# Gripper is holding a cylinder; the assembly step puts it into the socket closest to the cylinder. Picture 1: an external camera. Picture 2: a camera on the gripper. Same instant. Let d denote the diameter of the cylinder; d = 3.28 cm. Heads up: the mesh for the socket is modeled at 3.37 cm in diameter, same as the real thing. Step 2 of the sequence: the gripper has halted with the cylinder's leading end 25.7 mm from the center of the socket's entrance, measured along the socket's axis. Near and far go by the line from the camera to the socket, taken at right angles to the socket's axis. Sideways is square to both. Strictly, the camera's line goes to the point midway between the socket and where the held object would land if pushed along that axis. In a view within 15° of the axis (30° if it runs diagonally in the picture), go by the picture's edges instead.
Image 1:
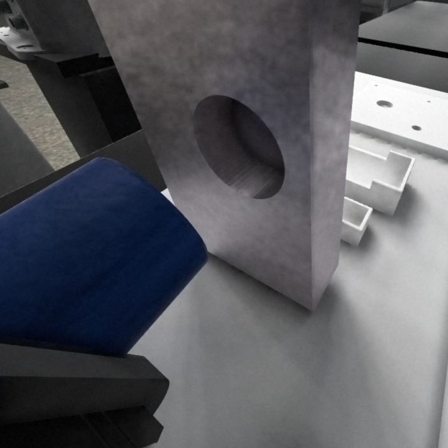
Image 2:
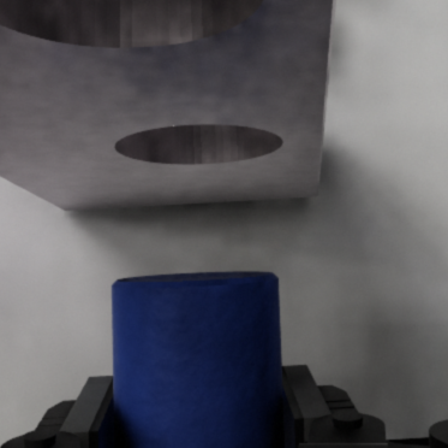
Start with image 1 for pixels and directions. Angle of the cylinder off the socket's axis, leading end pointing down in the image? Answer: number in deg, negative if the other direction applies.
-5

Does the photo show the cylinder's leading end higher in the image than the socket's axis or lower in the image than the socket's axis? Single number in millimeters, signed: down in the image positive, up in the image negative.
0.8

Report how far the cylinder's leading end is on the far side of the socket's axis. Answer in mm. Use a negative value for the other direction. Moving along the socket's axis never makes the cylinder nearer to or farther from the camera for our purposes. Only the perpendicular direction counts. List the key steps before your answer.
Image 1: leading end at [156, 212], socket at [235, 152]
Image 2: leading end at [195, 276], socket at [199, 146]
Let g be the gap along the axis, d the offset away from image 1's camera, and s the offset downward in image 1
s ≈ 0.8 mm
In image 1 it looks 22.7 mm out along the axis: 0.81 g + 0.58 d = 22.7
In image 2 it looks -1.6 mm across the axis (right is positive): -0.7 d + 0.72 s = -1.6
Solving: g = 25.8 mm, d = 3.1 mm
Answer: 3.1

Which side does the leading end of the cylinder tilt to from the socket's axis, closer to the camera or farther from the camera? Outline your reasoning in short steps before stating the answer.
If it were straight, the cylinder would be seen about 74° from end-on
It's seen about 79° from end-on
Its rear end leans 79 - 74 = 5° farther from the camera, so its leading end points closer to the camera
Answer: Closer
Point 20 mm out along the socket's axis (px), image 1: [178, 192]
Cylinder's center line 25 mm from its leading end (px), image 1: [32, 316]
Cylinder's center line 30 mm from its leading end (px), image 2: [200, 431]
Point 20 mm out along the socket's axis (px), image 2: [202, 245]
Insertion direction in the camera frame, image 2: [-0.05, -0.98, 0.22]
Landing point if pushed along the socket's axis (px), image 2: [192, 149]
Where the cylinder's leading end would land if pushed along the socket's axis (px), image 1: [232, 157]

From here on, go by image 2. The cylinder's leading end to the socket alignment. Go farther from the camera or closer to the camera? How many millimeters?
Closer, 2.7 mm

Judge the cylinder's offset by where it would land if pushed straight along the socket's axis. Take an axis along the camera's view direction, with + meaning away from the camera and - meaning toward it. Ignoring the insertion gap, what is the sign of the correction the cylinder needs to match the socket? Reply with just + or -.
-

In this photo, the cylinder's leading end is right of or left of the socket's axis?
Left
